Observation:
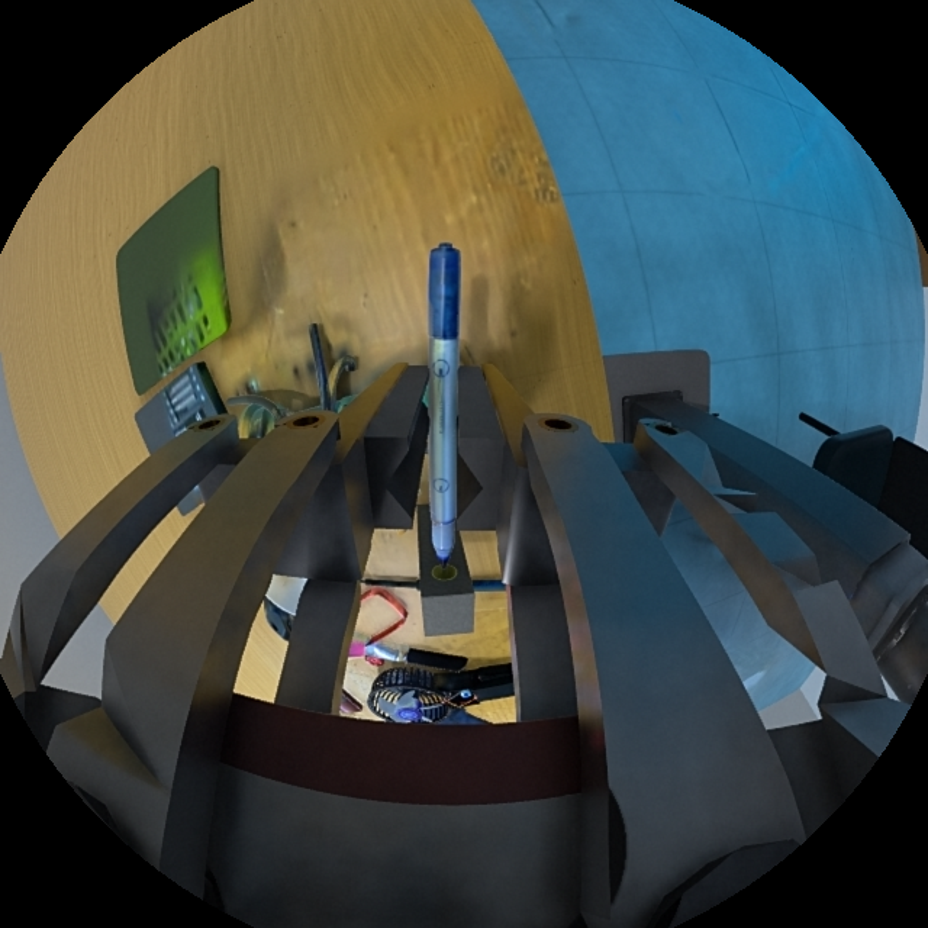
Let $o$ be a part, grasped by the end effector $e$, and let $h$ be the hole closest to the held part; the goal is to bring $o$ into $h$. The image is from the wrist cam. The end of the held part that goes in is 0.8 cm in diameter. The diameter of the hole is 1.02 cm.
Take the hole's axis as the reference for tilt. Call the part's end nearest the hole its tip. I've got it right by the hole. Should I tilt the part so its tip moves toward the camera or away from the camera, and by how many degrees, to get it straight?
Tip toward the camera, 5°
